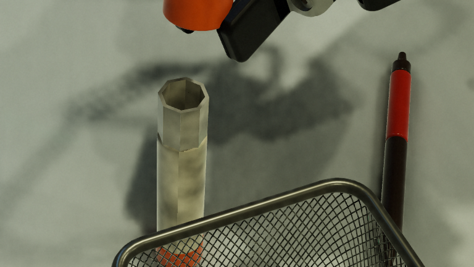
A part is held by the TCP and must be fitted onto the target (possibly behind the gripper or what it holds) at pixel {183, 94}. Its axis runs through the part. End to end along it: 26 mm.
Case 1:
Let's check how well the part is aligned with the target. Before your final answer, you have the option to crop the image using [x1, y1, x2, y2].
[70, 0, 280, 210]
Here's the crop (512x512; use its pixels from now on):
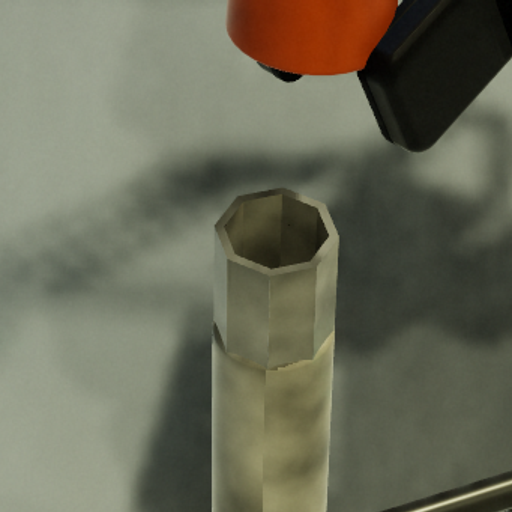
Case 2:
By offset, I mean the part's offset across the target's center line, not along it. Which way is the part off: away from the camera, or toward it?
toward
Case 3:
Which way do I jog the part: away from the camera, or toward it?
away
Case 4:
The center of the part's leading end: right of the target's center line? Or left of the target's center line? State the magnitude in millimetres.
right, 4 mm
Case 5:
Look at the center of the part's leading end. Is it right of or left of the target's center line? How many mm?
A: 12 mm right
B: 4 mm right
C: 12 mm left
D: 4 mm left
B
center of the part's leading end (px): [308, 34]
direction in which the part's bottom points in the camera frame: [-0.11, 0.81, 0.58]
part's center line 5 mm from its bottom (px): [312, 4]
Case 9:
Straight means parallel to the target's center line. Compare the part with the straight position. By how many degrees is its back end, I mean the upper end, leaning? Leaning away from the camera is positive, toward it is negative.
+12°
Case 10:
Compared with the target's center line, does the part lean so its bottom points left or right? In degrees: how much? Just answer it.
left, 3°
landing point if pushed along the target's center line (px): [301, 239]
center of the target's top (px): [276, 230]
